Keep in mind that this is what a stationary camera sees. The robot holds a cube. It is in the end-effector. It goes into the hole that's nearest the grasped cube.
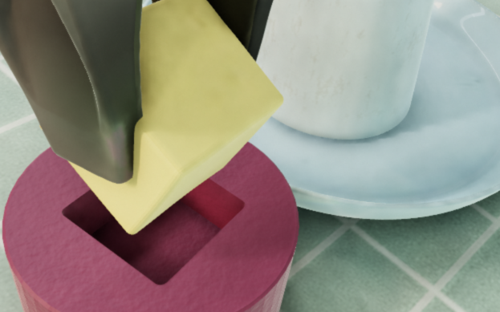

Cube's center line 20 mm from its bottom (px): [165, 106]
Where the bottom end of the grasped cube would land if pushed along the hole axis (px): [142, 205]
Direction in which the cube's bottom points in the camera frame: [-0.49, 0.39, 0.78]
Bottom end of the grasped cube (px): [139, 146]

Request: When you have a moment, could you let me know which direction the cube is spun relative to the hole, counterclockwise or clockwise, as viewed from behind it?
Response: Clockwise
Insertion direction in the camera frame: [-0.17, 0.67, 0.72]
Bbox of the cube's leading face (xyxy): [35, 67, 229, 237]

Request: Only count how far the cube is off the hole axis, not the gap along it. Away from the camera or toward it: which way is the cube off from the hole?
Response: away
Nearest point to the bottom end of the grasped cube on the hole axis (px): [158, 150]
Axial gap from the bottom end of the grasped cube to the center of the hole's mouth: 2.3 cm

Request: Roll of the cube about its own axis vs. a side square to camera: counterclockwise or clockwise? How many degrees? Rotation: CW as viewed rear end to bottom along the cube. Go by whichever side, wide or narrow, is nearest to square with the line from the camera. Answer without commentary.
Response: 23 degrees clockwise

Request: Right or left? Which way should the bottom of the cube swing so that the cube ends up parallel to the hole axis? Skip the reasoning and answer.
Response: Right

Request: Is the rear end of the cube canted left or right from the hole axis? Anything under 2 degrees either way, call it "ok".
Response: Right

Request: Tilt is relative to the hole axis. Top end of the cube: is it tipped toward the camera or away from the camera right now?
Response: toward
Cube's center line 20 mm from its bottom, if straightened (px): [137, 82]
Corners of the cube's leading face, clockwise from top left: [35, 122], [147, 67], [229, 166], [130, 237]
